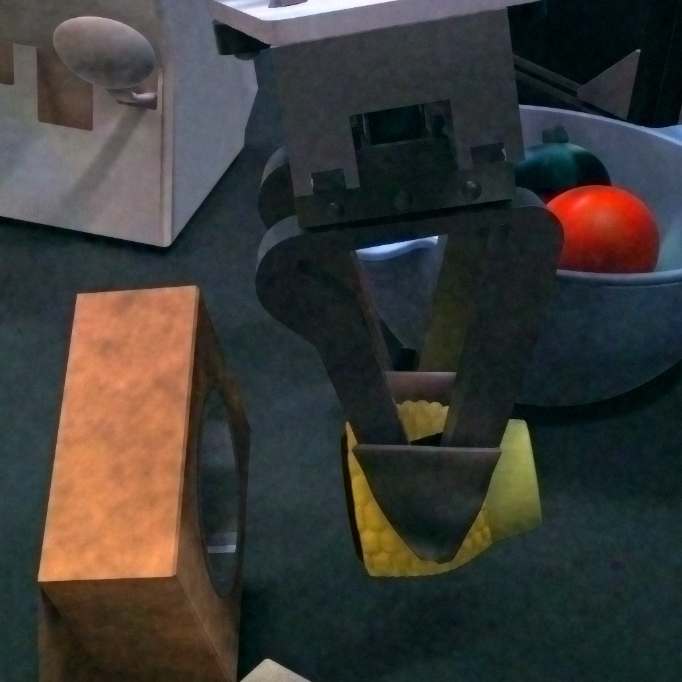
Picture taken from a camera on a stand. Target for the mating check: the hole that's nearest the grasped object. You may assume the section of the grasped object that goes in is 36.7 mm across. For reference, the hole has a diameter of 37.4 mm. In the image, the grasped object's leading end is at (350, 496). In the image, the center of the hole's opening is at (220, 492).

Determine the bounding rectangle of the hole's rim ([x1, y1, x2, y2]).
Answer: [200, 403, 237, 580]
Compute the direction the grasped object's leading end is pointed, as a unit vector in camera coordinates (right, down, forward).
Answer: [-0.98, 0.15, 0.11]
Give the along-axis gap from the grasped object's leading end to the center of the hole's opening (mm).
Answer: 27.1 mm
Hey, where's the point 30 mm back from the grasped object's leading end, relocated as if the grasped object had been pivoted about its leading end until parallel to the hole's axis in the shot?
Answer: (492, 490)
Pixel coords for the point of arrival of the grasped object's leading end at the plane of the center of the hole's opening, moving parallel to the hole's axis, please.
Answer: (225, 502)
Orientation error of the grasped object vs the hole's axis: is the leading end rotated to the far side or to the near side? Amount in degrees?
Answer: near side, 2.8°
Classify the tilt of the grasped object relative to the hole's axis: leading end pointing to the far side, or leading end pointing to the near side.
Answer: near side
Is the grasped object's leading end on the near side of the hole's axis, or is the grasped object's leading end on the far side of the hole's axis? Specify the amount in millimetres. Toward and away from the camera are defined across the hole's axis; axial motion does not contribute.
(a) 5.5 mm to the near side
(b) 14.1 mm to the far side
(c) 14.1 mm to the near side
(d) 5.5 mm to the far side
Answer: d
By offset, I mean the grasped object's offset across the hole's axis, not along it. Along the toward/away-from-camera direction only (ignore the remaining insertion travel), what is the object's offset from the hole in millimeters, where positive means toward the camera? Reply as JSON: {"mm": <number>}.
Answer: {"mm": -5.5}
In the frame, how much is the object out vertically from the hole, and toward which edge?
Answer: 2.3 mm, toward the bottom edge
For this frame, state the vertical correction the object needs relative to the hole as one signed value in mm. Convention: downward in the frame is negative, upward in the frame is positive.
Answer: +2.3 mm
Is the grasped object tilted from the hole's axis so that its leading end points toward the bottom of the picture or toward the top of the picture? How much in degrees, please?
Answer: down, 5.1°
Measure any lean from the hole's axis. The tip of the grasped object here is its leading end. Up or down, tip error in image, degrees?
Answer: Down 5.1°
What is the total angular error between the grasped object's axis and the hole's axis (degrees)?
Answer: 5.8°
